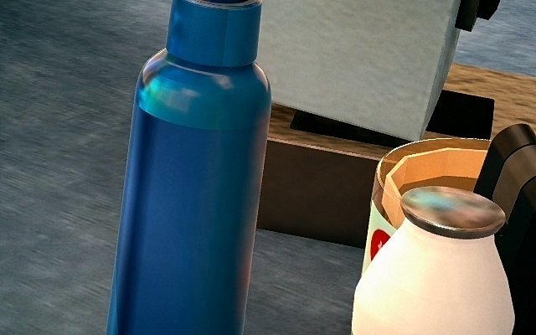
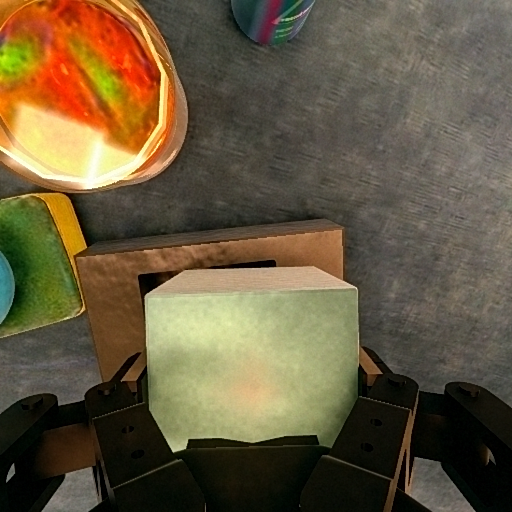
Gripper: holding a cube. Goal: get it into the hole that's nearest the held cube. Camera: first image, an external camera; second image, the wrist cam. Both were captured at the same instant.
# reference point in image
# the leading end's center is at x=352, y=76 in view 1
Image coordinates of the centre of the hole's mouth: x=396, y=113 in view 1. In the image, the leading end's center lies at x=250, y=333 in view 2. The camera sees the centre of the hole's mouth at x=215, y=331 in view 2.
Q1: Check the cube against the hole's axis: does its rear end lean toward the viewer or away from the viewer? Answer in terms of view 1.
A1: Toward

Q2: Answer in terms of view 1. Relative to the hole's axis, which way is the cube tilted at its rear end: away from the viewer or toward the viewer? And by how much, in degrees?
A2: 11.6° toward

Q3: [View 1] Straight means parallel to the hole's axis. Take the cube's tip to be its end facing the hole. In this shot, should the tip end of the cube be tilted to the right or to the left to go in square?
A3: It should be tilted to the right.

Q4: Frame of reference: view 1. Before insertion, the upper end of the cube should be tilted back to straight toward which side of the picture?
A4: Left

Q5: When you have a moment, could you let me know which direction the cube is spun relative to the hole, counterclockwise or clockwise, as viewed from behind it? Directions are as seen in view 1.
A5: Clockwise

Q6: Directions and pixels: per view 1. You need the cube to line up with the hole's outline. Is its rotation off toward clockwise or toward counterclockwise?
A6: It's off toward clockwise.

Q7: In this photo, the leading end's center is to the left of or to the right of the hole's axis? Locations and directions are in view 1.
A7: Left

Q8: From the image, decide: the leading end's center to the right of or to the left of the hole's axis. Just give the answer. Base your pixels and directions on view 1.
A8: Left

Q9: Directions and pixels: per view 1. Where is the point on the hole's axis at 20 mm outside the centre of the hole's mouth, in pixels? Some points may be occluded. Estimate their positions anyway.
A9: x=405, y=66

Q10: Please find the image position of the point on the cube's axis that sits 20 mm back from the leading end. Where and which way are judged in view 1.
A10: x=361, y=32

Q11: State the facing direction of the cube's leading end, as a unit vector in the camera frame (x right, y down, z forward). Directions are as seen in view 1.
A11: [-0.15, 0.81, 0.56]

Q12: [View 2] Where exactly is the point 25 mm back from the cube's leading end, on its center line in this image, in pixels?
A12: x=251, y=349

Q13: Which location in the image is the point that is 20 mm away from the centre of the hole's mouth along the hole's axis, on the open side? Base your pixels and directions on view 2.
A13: x=214, y=348

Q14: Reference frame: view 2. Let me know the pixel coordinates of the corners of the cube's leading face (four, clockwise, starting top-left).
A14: x=182, y=269, x=315, y=266, x=317, y=396, x=187, y=400

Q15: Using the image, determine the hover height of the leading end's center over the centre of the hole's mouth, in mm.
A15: 12.8

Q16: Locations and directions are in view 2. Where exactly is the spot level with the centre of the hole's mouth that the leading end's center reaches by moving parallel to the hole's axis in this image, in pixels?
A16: x=249, y=323

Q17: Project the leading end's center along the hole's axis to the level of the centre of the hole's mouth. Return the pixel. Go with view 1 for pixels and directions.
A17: x=347, y=105
